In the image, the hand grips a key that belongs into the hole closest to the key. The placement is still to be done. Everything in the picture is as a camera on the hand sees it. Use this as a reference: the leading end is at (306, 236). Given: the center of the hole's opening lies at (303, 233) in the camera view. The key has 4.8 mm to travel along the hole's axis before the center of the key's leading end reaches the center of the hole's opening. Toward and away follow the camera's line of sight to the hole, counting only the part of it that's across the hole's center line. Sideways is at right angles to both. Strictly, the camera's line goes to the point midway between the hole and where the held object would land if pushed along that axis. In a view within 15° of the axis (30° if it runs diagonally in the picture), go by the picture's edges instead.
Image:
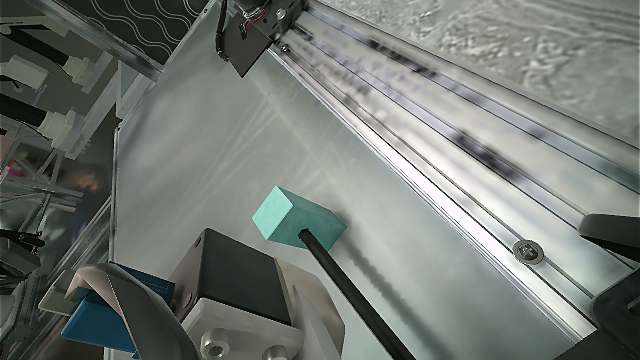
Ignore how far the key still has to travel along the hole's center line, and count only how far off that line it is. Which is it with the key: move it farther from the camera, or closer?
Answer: Move it farther from the camera, 2.7 mm.
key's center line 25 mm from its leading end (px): (327, 263)
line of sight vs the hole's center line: 55°
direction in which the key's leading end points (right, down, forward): [-0.55, -0.50, 0.67]
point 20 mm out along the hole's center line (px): (320, 253)
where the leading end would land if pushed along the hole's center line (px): (302, 231)
